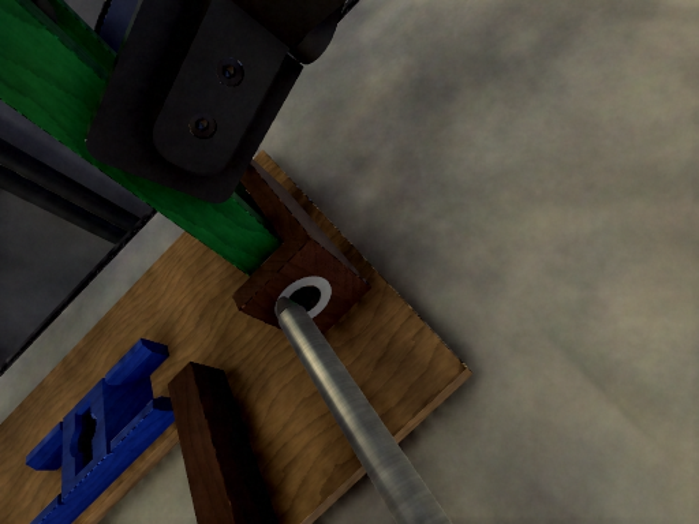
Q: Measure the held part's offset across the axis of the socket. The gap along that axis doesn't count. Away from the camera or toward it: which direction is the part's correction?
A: Away from the camera.

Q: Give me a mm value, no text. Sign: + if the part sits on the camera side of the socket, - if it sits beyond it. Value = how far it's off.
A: 8.0

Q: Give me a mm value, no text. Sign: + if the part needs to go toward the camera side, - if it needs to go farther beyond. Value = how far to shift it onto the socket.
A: -8.0

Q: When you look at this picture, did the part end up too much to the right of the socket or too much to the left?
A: left

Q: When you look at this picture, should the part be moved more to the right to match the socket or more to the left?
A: right

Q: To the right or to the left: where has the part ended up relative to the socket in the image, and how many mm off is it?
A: To the left, 6.0 mm
